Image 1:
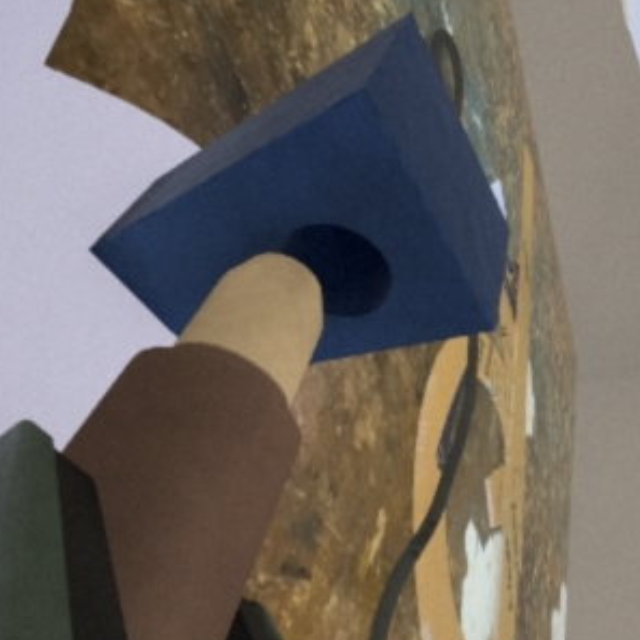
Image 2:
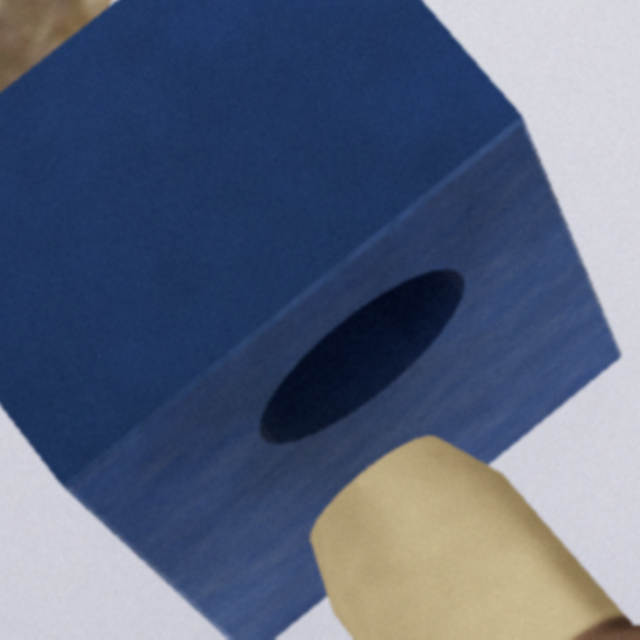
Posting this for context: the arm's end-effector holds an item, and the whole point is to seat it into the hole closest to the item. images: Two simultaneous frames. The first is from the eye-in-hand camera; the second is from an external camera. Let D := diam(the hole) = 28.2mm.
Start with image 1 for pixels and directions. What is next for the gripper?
Move the item 9 mm right and 1 mm away from the camera. Then slide it straight in.
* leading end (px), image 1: (284,282)
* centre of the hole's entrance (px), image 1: (333,274)
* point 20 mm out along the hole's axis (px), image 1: (305,334)
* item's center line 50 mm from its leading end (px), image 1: (172,485)
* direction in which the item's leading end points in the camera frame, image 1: [0.35, -0.73, 0.59]
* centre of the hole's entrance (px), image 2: (362,357)
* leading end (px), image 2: (369,483)
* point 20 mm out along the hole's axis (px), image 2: (474,493)
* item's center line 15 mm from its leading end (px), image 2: (453,587)
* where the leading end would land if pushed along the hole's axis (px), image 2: (312,412)
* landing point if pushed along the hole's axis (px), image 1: (300,253)

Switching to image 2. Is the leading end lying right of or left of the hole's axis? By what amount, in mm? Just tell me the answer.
left, 8 mm

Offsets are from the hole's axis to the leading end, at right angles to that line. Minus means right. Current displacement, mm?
8 mm
